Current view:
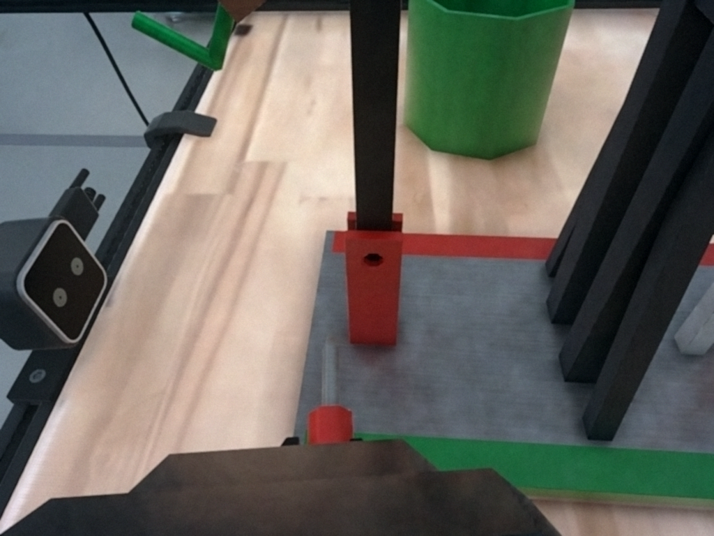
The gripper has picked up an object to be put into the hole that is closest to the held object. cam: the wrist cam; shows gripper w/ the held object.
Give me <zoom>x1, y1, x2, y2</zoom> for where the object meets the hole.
<zoom>260, 230, 470, 440</zoom>
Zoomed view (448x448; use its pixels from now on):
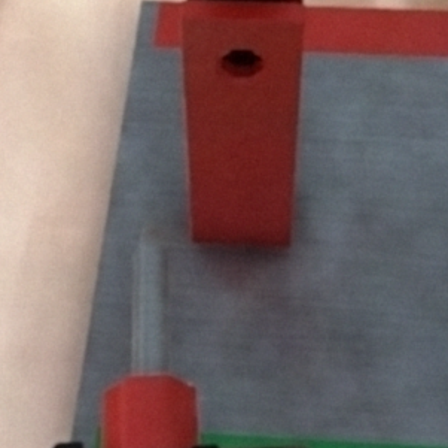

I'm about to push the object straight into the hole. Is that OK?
No. Tilt the object's tail end 6° to the left and 4° away from the viewer, pivoting on its leading end. Move the object 13.2 mm to the right and 13.0 mm toward the viewer. Then push it straight in.

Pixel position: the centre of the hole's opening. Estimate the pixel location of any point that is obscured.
[241, 67]

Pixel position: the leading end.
[151, 228]

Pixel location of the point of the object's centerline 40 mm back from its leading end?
[151, 440]

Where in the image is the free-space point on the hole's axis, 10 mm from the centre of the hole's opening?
[238, 108]

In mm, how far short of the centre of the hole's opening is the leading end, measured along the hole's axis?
28.3 mm

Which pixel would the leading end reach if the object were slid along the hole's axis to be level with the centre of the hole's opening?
[166, 107]
